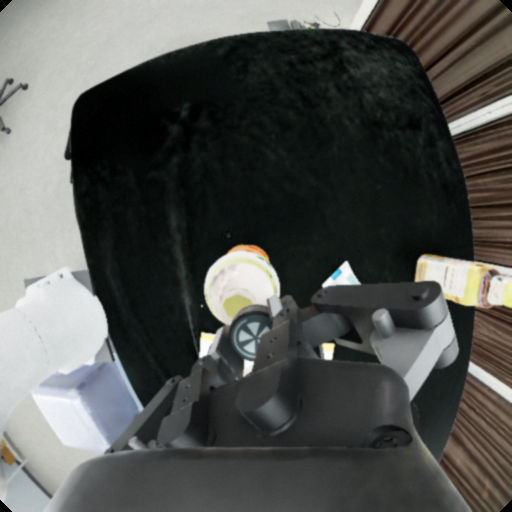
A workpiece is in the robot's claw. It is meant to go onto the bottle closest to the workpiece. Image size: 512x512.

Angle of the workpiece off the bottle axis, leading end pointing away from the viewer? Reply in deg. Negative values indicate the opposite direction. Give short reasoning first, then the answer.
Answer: If it were straight, the workpiece would be seen about 23° from end-on
It's seen about 20° from end-on
Its back end leans 23 - 20 = 3° toward the viewer, so its leading end points away from the viewer
Answer: +3
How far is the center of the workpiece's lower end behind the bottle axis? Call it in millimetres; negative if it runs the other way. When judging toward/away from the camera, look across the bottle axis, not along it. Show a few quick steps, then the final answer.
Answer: Leading end at [256, 328], bottle at [237, 311]
Gap along the axis ≈ 11.1 mm
Pushed straight on, it lands at [256, 322]
Its miss has a component of 9.9 px away from the viewer
Scale that way ≈ 1.41 px/mm
Offset = 9.9 / 1.41 = 7.0 mm
Answer: +7.0
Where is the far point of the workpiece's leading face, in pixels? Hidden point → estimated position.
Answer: [255, 351]
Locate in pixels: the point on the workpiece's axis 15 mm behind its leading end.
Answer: [255, 337]
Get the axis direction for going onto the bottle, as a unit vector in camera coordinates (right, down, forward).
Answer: [-0.01, -0.10, 0.99]
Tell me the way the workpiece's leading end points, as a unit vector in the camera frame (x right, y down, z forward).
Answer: [0.03, -0.04, 1.00]
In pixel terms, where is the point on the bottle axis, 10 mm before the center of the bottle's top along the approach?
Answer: [236, 316]
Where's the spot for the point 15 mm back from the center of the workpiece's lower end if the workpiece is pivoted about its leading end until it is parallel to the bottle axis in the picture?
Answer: [257, 338]
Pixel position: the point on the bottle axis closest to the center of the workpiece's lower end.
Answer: [236, 316]
